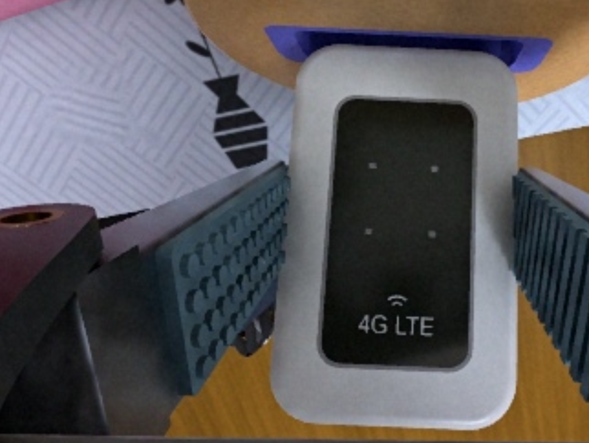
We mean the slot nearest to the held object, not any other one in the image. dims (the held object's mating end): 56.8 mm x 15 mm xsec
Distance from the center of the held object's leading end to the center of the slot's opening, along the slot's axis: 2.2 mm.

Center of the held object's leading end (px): x=409, y=58
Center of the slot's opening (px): x=408, y=51
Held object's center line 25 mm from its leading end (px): x=404, y=147
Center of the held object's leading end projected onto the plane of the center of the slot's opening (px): x=409, y=50
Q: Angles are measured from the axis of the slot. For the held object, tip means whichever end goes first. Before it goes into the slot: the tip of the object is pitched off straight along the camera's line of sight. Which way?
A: Away from the lens
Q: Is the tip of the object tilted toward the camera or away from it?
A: away
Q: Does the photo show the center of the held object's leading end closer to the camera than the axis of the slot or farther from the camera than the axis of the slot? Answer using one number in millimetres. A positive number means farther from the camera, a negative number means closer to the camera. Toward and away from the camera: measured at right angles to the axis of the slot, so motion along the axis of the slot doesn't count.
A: 0
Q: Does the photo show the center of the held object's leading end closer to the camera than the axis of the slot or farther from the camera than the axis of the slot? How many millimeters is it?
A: 0 mm
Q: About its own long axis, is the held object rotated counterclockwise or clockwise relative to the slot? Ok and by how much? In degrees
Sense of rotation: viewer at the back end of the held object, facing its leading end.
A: 1° clockwise
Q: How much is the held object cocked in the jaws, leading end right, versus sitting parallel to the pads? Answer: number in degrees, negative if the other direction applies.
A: +1
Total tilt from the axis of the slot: 7°
